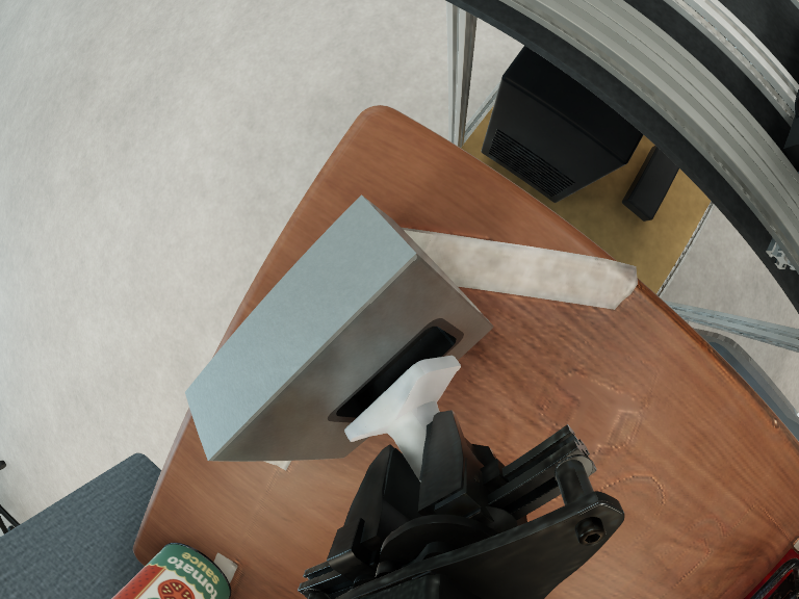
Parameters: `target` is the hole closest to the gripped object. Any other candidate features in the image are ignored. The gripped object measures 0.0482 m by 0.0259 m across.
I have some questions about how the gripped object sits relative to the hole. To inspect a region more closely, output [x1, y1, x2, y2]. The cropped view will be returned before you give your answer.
[260, 240, 500, 480]
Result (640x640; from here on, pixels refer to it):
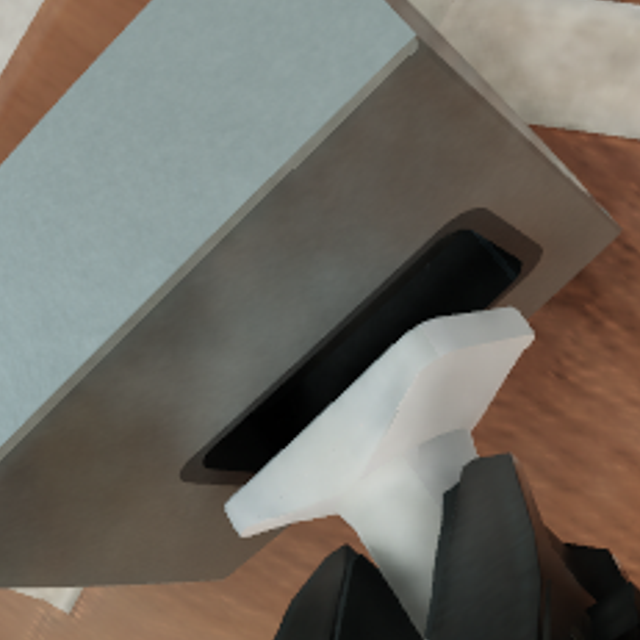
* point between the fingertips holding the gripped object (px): (455, 557)
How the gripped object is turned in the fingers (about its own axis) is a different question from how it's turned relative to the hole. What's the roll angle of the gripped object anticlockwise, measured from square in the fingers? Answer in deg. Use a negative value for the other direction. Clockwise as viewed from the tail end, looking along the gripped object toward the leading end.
12.3
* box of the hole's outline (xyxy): [189, 221, 530, 475]
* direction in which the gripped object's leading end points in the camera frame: [-0.51, -0.74, 0.44]
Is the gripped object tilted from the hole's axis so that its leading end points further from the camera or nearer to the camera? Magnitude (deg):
nearer, 5.8 deg
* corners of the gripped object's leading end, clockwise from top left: (211, 512), (418, 317), (525, 301), (327, 480)
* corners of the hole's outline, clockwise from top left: (189, 467), (458, 221), (530, 266), (295, 475)
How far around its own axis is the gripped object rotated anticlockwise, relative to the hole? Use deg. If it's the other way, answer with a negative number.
17.2
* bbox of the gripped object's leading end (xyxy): [211, 301, 525, 512]
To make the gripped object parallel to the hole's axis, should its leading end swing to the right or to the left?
left
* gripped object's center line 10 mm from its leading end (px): (402, 470)
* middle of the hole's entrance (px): (367, 365)
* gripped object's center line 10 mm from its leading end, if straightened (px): (404, 467)
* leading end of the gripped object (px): (365, 411)
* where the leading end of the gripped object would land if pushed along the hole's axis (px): (344, 381)
